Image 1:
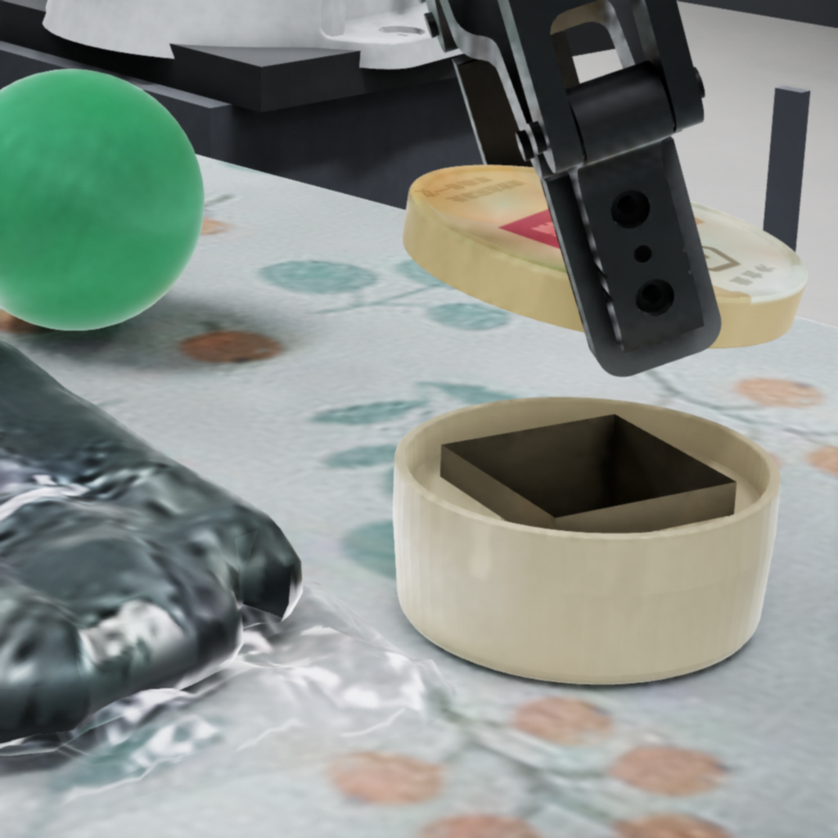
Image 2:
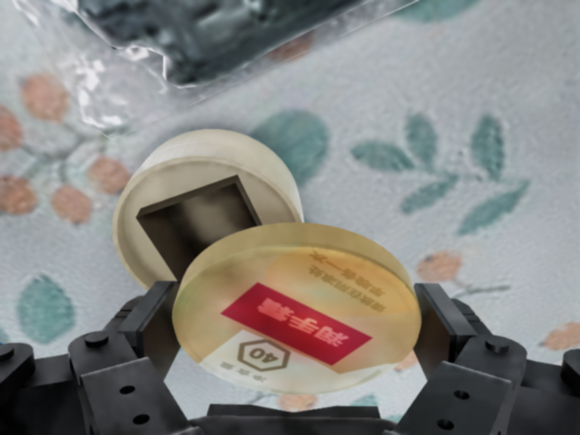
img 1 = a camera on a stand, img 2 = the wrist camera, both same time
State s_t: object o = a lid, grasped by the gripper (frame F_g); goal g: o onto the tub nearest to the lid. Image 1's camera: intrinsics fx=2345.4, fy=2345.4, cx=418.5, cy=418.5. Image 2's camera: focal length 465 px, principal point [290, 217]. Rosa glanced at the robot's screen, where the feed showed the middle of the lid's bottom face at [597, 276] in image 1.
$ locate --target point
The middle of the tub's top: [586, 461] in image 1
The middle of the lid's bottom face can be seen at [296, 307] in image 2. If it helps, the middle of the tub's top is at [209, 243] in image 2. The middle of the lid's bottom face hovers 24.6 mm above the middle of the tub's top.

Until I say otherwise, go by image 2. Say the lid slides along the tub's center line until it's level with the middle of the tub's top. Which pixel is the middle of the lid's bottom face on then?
[295, 260]

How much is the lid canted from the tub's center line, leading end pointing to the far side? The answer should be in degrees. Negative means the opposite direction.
-9

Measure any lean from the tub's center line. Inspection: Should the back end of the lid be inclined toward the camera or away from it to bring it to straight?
The back end should be inclined 9° toward the camera.

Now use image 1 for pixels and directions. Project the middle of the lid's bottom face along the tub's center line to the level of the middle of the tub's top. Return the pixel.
[589, 401]

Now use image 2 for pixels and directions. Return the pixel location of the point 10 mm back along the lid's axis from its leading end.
[296, 334]

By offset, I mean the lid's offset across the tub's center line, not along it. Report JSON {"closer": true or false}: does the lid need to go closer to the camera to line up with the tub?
{"closer": true}

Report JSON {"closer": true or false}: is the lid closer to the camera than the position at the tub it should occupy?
{"closer": false}

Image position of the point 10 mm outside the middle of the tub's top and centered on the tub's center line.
[204, 261]

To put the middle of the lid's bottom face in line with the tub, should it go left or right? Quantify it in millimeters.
31 mm left

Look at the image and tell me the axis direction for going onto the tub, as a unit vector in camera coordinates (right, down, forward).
[0.00, -0.54, 0.84]
